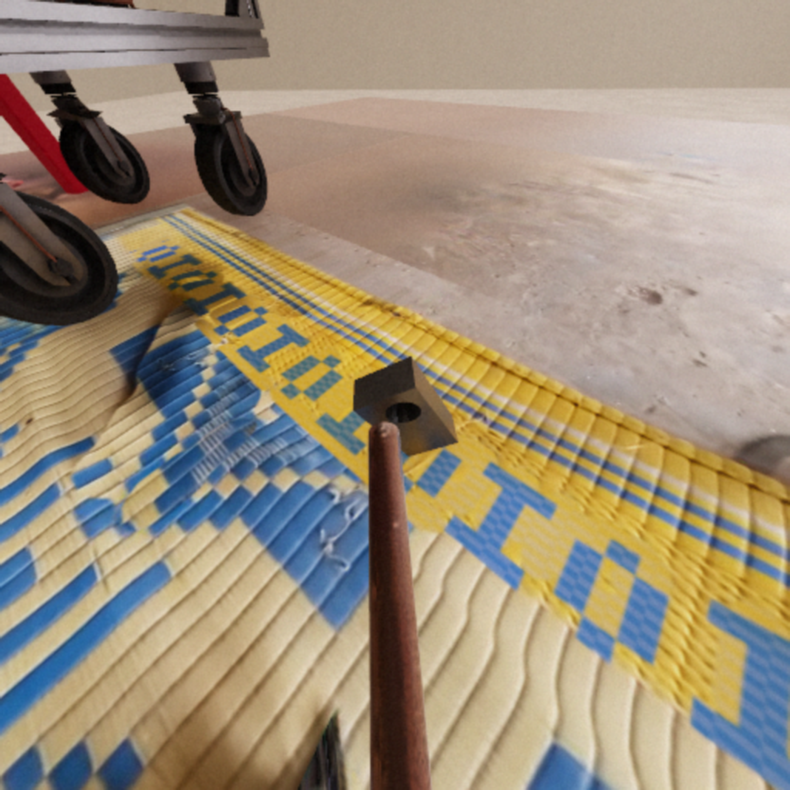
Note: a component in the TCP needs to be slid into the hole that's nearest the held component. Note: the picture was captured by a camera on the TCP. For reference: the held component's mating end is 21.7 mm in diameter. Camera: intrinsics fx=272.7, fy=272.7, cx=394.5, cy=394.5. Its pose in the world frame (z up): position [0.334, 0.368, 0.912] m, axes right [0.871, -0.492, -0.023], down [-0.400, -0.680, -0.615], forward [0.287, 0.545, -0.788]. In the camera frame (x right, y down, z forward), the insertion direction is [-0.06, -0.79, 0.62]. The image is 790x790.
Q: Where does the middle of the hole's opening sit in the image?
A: (403, 412)

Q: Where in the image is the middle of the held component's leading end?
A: (383, 430)

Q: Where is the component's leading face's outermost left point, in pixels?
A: (368, 431)

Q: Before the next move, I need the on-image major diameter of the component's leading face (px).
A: 30 px

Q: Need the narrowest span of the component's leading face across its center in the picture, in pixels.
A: 16 px

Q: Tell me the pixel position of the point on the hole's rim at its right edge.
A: (421, 411)

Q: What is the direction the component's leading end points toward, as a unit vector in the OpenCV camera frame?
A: [-0.07, -0.77, 0.64]

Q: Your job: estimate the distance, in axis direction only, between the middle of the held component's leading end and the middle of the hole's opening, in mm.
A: 9.2 mm

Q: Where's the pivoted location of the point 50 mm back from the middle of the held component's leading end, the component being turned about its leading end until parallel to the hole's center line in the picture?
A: (386, 503)

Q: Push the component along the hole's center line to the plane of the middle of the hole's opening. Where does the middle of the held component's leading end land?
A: (383, 419)

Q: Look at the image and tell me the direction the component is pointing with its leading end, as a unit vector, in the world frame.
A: [0.43, 0.90, -0.03]

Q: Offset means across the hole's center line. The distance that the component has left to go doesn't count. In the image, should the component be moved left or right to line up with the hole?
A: Right

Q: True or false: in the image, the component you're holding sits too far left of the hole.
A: True

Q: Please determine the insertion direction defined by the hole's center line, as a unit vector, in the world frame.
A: [0.44, 0.90, 0.00]

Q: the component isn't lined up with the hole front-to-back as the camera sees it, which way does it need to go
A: forward, toward the camera

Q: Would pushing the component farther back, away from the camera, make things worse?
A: Yes
